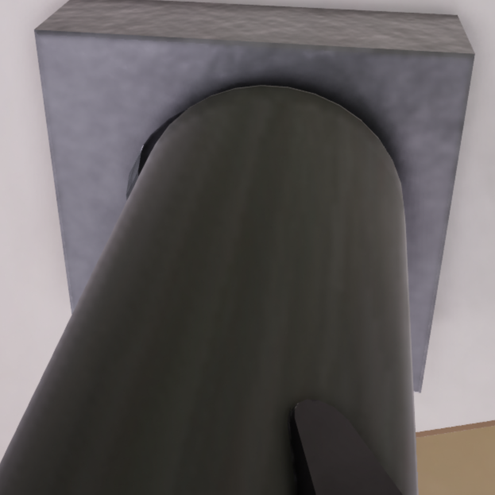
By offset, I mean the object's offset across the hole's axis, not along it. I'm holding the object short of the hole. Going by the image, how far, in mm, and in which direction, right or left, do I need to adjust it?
2.8 mm, left
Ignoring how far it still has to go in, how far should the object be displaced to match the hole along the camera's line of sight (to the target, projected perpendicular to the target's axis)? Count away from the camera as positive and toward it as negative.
+7.4 mm
